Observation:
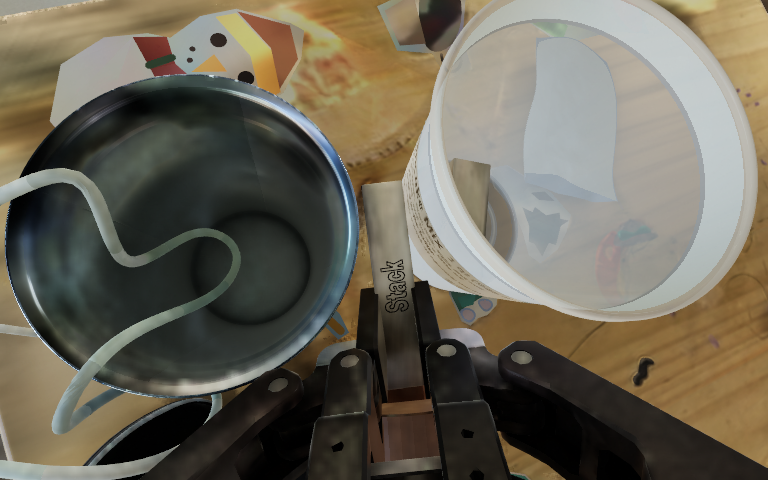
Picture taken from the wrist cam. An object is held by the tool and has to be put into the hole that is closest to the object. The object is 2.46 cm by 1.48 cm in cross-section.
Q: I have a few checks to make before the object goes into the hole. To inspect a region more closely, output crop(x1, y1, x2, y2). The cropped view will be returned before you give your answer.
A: crop(280, 120, 640, 480)
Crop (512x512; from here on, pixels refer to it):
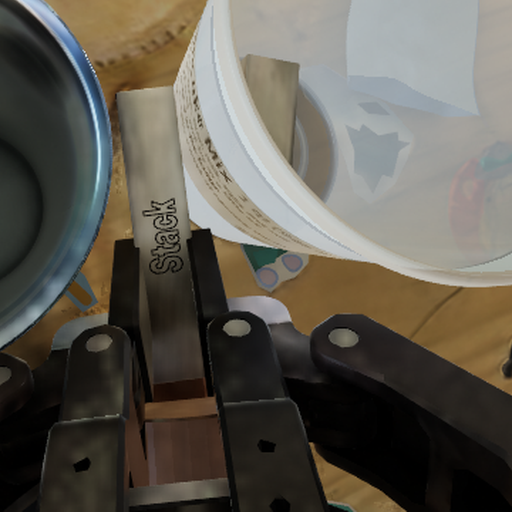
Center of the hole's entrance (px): [178, 387]
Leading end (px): [176, 364]
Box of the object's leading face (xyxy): [148, 345, 209, 385]
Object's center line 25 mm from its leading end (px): [165, 275]
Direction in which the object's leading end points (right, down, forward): [0.12, 0.99, 0.03]
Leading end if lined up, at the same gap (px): [176, 364]
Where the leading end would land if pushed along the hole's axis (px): [178, 387]
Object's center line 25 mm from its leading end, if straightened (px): [169, 272]
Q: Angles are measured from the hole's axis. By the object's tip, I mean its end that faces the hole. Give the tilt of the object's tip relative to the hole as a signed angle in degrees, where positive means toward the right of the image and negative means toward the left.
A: +2°
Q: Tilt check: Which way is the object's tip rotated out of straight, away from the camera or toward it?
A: The tip is rotated 11° away from the camera.
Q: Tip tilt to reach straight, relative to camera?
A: 11° toward the camera.
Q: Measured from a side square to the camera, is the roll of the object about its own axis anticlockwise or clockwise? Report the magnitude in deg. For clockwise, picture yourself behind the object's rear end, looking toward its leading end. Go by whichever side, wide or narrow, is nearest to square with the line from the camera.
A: Anticlockwise, 3 degrees
